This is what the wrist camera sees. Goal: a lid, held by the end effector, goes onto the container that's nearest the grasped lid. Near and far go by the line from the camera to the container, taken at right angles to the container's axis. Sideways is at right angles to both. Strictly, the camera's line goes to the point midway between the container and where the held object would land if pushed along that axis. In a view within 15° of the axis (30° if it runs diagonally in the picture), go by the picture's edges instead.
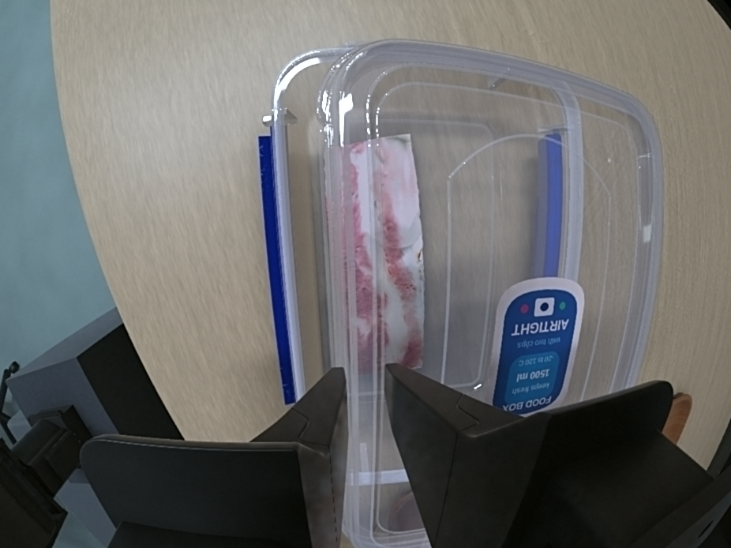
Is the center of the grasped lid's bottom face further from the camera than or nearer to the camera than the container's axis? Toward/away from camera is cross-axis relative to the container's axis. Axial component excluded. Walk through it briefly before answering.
Leading end at [516, 343], container at [451, 301]
Gap along the axis ≈ 18.7 mm
Pushed straight on, it lands at [496, 325]
Its miss has a component of 49.6 px further from the camera
Scale that way ≈ 2.03 px/mm
Offset = 49.6 / 2.03 = 24.4 mm
So: further

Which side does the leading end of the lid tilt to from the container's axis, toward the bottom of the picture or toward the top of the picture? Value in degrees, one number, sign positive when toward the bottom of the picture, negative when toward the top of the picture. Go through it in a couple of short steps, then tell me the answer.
Leading end at [516, 343]
10 mm back along its center line: [529, 353]
If it were straight, that would be at [528, 354]
The difference has a component of 1.7 px toward the top of the picture
At about 2.75 px/mm, that's 1.7 / 2.75 = 0.6 mm
Its tail end leans asin(0.6 / 10) = 3° that way, so its leading end points toward the bottom of the picture
So: 3

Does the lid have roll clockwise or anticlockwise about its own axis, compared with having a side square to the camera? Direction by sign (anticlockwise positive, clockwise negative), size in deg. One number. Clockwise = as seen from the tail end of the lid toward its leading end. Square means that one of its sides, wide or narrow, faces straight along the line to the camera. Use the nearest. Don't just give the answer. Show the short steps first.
Across its leading end, its midline runs from [473, 522] to [514, 65]
Square to the camera, that would run from [365, 519] to [624, 136]
So it's rolled about 34° anticlockwise
So: 34
